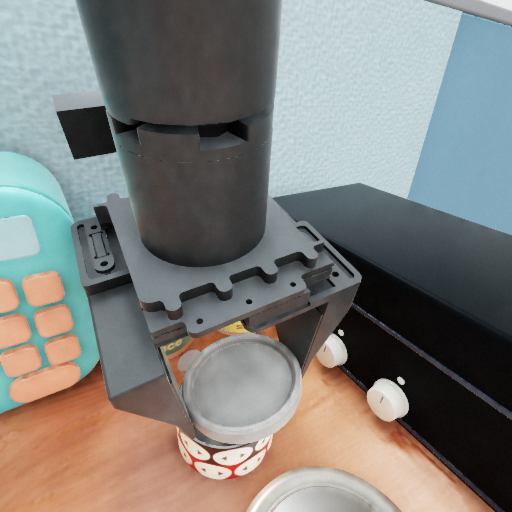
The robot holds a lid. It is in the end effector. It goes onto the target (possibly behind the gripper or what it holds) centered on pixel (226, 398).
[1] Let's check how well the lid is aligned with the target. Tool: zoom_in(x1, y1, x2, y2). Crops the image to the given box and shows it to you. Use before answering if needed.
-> zoom_in(120, 252, 380, 512)
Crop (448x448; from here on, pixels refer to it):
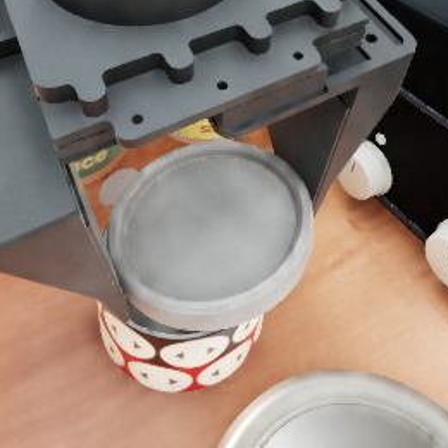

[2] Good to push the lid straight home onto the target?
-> Not yet. Swing the lid's rear end 9.2° to the right, pivoting on its bottom. Shift the lid 10 mm to the left and 8 mm further from the camera. Then slide it straight on.
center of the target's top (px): x=183, y=252
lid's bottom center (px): x=212, y=231
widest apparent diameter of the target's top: 176 px
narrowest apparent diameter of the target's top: 153 px
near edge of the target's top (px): x=178, y=341
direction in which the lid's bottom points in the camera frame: [0.10, 0.86, 0.49]
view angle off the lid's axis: 38.9°

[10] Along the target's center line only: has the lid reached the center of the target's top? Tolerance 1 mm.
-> no
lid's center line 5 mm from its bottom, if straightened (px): x=213, y=221
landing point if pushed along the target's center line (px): x=210, y=271
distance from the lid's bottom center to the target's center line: 12 mm
